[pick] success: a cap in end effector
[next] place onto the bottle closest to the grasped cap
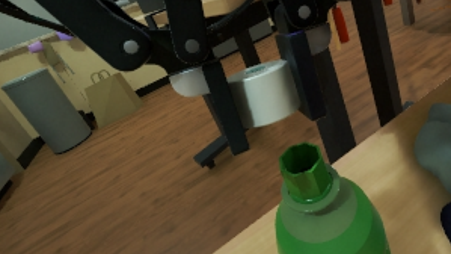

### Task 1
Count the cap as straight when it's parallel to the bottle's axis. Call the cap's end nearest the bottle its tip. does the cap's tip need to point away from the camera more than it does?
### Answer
yes

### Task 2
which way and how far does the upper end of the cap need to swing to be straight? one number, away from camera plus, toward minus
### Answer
-11°

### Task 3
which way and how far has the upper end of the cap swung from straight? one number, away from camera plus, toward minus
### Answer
+11°

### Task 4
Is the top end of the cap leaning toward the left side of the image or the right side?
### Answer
Right side

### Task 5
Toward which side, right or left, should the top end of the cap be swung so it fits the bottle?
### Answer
left

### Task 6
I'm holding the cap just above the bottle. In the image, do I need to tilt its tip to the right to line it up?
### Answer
Yes

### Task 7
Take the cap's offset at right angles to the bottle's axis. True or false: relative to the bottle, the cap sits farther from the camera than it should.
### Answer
False

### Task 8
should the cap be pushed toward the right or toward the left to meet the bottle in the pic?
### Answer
toward the right

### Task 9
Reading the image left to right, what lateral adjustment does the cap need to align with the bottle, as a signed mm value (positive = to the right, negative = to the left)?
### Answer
+6 mm
